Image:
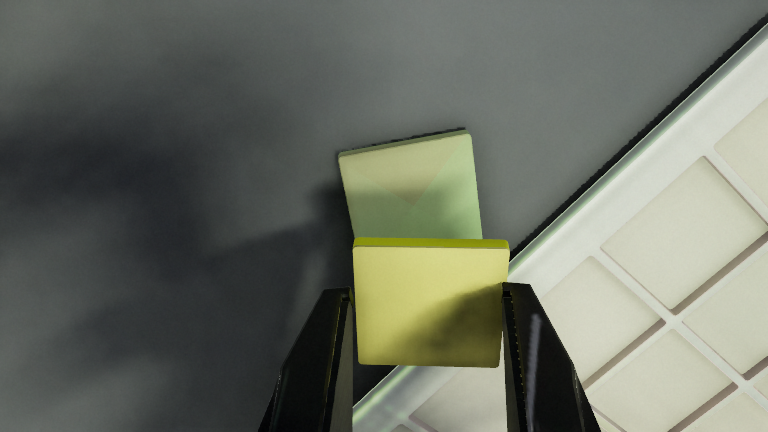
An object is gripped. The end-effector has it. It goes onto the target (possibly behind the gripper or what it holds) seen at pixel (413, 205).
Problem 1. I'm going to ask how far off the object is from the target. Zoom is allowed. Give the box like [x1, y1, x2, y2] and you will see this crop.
[250, 72, 610, 432]
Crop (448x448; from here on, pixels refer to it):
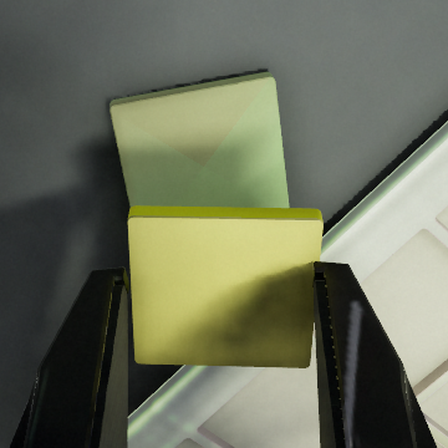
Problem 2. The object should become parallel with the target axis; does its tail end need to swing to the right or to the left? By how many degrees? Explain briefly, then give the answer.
Leading end at (223, 283)
10 mm back along its center line: (223, 328)
If it were straight, that would be at (233, 323)
The difference has a component of 10.7 px to the left
At about 7.35 px/mm, that's 10.7 / 7.35 = 1.5 mm
Its tail end leans asin(1.5 / 10) = 9° that way, so its leading end points to the right
Answer: 9° right
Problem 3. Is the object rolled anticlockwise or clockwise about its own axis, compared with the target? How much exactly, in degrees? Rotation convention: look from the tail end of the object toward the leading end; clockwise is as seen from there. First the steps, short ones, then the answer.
Across its leading end, its midline runs from (133, 281) to (314, 285)
Matched to the target, that would run from (134, 291) to (314, 274)
So it's rolled about 8° clockwise
Answer: 8° clockwise
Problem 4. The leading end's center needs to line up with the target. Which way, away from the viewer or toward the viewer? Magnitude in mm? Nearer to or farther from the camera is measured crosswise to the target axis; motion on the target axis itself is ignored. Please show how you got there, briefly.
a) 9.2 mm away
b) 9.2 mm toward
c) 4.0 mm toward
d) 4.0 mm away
Leading end at (223, 283), target at (203, 166)
Gap along the axis ≈ 20.8 mm
Pushed straight on, it lands at (206, 216)
Its miss has a component of 49.0 px away from the viewer
Scale that way ≈ 5.3 px/mm
Offset = 49.0 / 5.3 = 9.2 mm
Answer: b
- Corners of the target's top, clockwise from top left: (107, 106), (275, 75), (291, 222), (138, 249)
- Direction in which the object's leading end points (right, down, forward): [0.06, -0.50, 0.87]
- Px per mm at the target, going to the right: 6.1
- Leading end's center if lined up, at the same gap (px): (220, 227)
